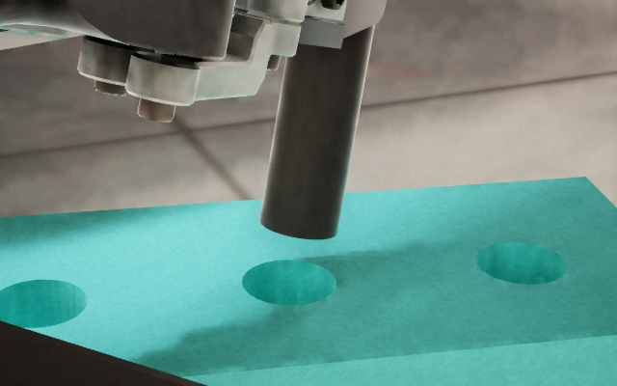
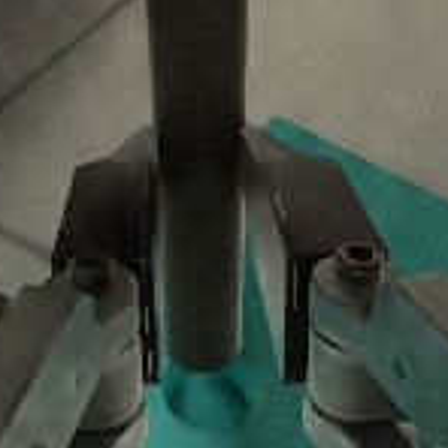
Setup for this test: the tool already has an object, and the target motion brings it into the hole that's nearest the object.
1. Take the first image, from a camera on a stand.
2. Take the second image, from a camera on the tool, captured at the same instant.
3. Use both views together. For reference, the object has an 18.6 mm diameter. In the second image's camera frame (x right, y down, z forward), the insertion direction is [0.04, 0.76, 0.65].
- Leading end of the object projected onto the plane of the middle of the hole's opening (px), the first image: (297, 273)

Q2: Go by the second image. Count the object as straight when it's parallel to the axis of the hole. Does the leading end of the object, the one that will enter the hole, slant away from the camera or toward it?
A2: toward

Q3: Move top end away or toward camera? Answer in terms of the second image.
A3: toward
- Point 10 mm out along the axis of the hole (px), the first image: (290, 244)
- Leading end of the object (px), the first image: (298, 227)
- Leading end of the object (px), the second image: (202, 342)
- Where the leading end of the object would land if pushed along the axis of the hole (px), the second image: (202, 368)
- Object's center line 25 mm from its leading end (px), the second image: (200, 261)
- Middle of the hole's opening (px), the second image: (206, 385)
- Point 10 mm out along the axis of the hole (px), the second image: (206, 364)

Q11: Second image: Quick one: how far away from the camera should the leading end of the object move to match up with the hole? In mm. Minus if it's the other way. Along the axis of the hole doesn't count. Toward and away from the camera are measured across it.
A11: -4.4

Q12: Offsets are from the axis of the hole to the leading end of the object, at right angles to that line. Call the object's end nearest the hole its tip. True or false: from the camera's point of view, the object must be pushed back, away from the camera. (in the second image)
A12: False
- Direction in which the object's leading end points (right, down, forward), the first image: [-0.16, 0.95, 0.25]
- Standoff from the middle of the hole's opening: 12.5 mm
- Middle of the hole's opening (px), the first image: (289, 281)

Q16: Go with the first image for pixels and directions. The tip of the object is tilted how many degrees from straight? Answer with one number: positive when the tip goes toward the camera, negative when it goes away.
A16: +10°

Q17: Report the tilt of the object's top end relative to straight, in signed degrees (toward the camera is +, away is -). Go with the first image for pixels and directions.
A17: -10°

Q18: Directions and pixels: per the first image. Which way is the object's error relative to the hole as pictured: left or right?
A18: Right

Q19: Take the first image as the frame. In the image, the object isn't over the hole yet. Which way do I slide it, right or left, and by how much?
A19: Left, 1.8 mm
